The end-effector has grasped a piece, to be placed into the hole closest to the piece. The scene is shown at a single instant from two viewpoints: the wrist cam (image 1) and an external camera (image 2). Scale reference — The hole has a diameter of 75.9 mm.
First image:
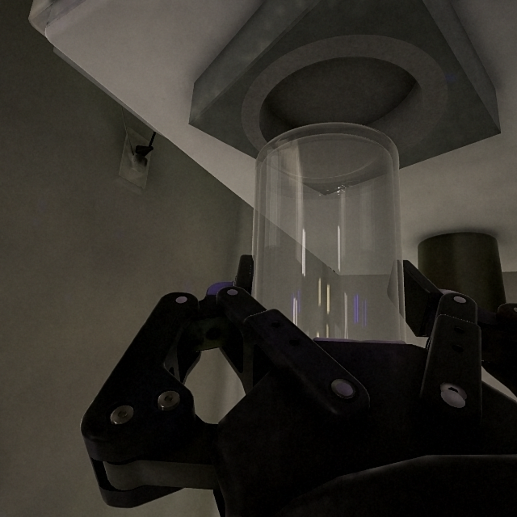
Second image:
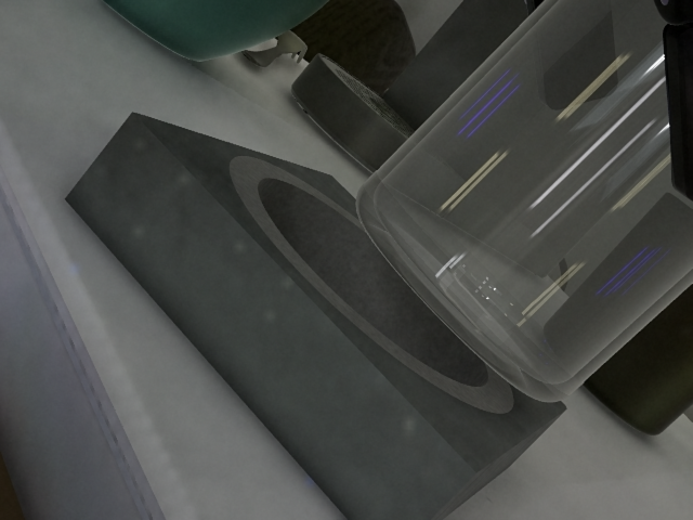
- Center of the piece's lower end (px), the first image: (323, 156)
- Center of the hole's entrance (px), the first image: (336, 124)
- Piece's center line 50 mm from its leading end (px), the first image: (323, 246)
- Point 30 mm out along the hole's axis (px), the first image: (335, 180)
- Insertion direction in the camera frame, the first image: [0.07, -0.97, 0.23]
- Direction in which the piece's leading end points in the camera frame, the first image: [0.03, -0.99, 0.14]
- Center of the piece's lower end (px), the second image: (447, 304)
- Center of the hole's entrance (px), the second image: (375, 278)
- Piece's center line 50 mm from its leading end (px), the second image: (591, 166)
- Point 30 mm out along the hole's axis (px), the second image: (455, 189)
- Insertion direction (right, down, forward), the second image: [-0.65, 0.73, 0.22]
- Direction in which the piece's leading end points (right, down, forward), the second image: [-0.70, 0.70, 0.15]
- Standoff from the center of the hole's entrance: 0.0059 m
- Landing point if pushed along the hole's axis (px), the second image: (431, 321)
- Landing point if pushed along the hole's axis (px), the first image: (323, 147)
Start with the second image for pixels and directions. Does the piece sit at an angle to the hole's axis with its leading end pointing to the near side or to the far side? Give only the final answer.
Near side
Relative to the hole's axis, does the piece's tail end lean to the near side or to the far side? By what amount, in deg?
Far side, 4°
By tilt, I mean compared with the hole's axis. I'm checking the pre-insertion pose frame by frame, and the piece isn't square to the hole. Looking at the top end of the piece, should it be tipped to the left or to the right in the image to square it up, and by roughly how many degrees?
To the left, about 3°
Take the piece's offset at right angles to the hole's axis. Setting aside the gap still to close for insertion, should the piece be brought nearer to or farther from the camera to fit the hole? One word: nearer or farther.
nearer
